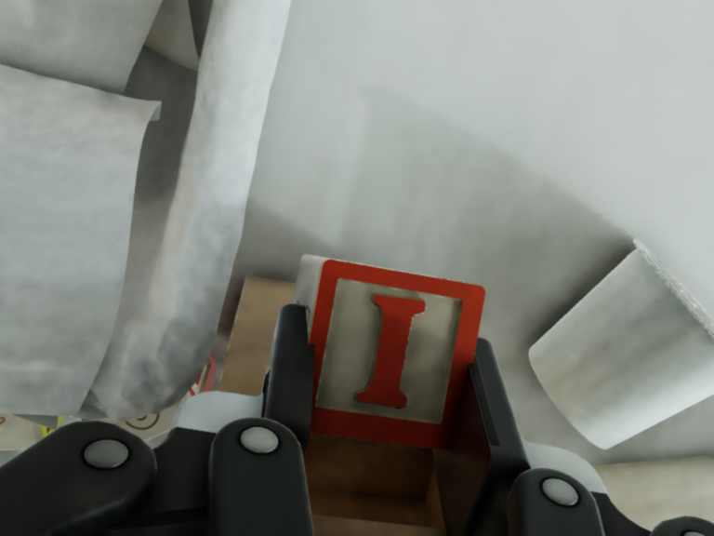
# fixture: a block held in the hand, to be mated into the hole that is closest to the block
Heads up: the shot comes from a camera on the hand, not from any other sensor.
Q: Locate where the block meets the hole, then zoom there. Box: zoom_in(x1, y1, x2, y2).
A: zoom_in(90, 106, 520, 536)
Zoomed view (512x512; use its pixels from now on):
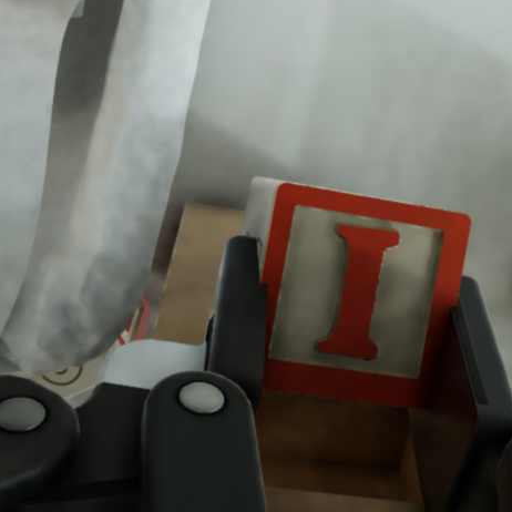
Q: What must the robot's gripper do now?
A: Swing the block's tail end 18° closer to the camera, pivoting on its leading end. Turn it 6° clockwise, as seen from its tail end. Move the block 5.1 mm right and 4.5 mm closer to the camera. Then slide it straight in.
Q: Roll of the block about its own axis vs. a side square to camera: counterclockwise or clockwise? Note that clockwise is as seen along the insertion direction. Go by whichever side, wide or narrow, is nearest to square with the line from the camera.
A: Counterclockwise
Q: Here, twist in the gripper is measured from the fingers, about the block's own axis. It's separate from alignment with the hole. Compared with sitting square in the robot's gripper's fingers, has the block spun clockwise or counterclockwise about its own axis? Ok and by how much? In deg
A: Counterclockwise, 5°
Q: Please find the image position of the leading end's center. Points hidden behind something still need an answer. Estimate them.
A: [320, 373]
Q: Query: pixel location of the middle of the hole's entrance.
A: [341, 431]
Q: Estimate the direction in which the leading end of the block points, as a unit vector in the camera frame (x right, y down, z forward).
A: [-0.17, 0.98, 0.01]
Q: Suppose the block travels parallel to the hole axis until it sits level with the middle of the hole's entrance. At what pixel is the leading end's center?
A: [314, 408]
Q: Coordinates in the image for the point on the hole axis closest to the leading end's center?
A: [349, 395]
